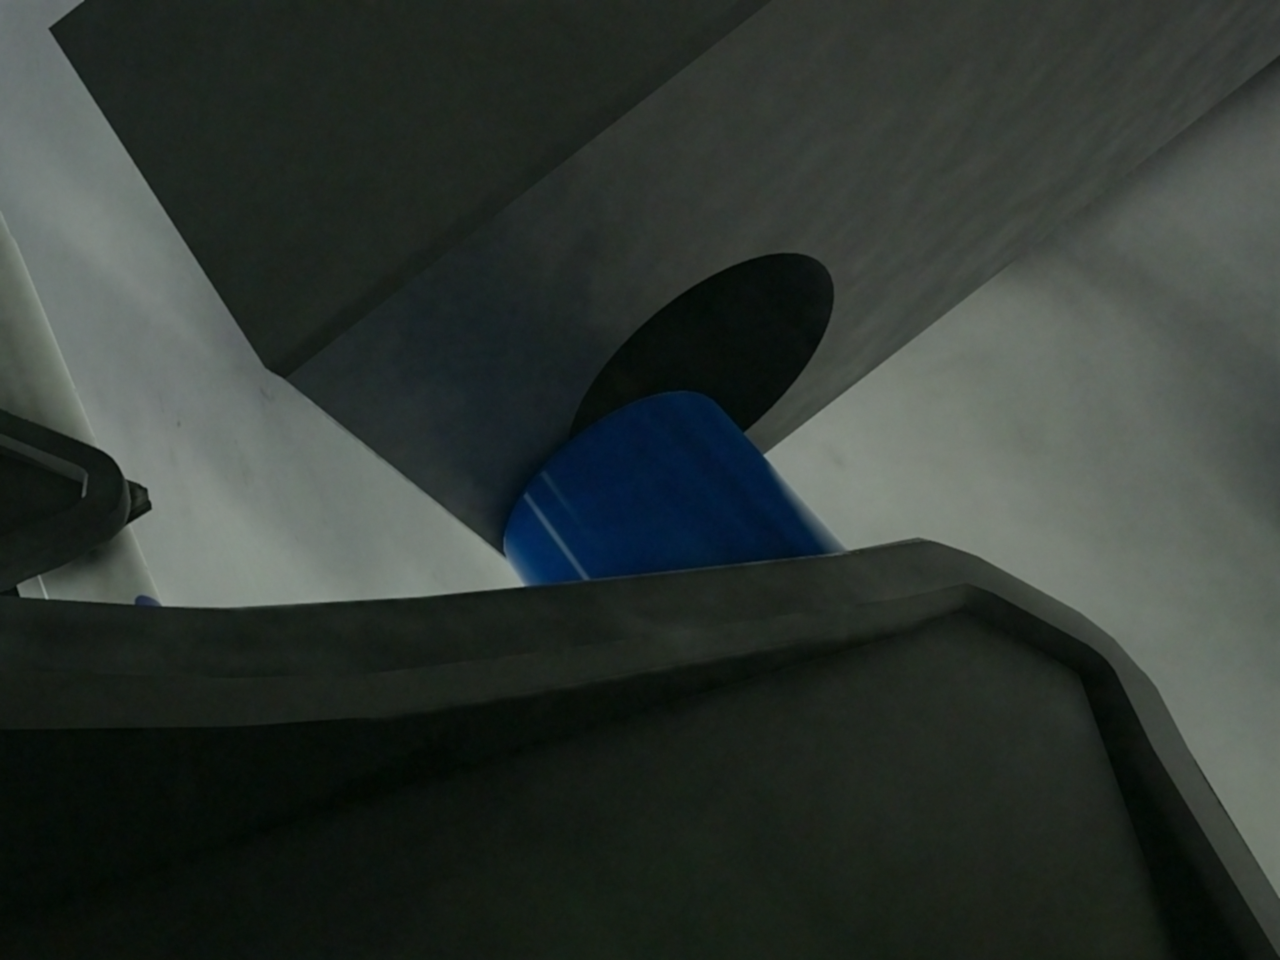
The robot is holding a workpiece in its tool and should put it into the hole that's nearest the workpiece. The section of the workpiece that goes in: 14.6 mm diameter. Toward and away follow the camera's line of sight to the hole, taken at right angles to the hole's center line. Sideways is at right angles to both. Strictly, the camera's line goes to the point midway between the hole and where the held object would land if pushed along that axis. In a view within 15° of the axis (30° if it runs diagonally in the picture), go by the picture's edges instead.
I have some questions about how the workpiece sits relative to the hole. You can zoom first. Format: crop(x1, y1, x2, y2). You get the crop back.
crop(320, 120, 990, 790)
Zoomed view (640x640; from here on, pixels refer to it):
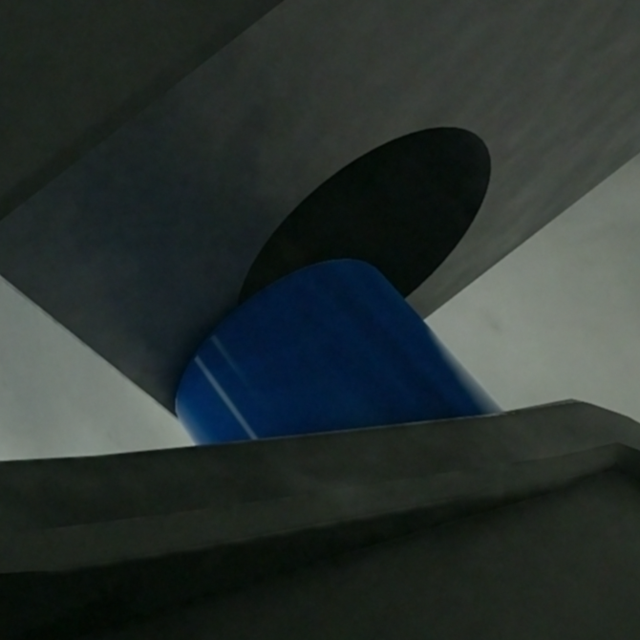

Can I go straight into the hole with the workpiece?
No. Move the workpiece 7.2 mm right and 2.6 mm toward the camera. Then push it straight in.
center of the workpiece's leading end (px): (280,346)
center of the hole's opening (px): (367,247)
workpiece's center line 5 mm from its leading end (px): (329,412)
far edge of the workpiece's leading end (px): (316,384)
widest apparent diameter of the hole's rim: 312 px
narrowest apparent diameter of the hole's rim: 141 px
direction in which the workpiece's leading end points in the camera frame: [-0.55, -0.71, 0.44]
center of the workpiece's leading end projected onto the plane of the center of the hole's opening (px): (278,345)
